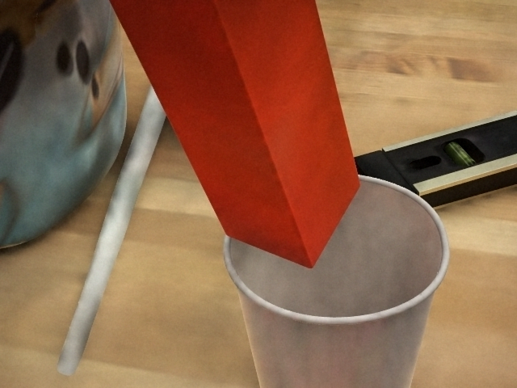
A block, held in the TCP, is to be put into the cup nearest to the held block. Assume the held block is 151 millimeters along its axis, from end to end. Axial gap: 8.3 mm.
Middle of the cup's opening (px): (335, 240)
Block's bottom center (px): (293, 210)
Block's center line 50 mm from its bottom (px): (261, 124)
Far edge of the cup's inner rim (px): (333, 175)
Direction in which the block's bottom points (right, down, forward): [0.23, 0.55, 0.81]
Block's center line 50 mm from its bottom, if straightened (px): (289, 88)
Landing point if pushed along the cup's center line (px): (294, 228)
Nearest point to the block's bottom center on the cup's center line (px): (336, 222)

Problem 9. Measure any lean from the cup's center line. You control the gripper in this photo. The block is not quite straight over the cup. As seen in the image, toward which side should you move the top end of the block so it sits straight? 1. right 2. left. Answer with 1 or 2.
1

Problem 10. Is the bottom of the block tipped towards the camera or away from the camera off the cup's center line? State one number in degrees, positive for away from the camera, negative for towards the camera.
+18

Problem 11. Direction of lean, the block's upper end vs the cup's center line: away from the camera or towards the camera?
Towards

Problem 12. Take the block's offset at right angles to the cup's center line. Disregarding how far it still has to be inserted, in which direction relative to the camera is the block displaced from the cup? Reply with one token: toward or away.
away

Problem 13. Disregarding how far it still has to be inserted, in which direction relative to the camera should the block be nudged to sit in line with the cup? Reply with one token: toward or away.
toward

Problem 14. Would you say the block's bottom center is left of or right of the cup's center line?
Left
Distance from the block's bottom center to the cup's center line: 16 mm
